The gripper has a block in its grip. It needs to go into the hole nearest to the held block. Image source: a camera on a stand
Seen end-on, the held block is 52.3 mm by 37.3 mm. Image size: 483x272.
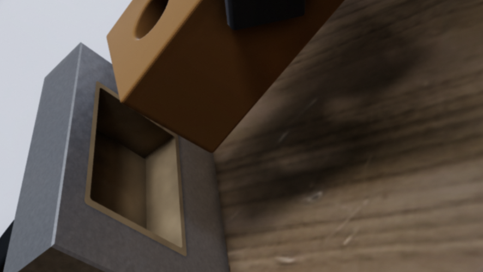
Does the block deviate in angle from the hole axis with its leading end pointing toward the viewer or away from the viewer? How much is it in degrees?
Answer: 9° toward
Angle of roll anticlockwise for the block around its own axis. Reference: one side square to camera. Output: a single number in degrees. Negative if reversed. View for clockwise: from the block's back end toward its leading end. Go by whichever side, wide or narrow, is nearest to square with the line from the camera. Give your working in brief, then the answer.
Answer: Across its leading end, its midline runs from [111, 66] to [195, 115]
Square to the camera, that would run from [113, 59] to [196, 124]
So it's rolled about 24° anticlockwise
So: 24
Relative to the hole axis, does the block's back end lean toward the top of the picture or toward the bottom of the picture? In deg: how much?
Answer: 12° up
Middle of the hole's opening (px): [138, 163]
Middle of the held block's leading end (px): [154, 91]
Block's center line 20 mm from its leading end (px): [189, 48]
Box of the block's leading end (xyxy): [105, 36, 212, 155]
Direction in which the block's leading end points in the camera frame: [-0.60, 0.75, 0.29]
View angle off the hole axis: 57°
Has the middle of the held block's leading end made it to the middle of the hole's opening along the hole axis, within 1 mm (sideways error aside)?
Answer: No
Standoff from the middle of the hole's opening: 24.7 mm
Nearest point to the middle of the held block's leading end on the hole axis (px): [185, 127]
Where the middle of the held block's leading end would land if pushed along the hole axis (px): [109, 129]
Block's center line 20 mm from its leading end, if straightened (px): [195, 57]
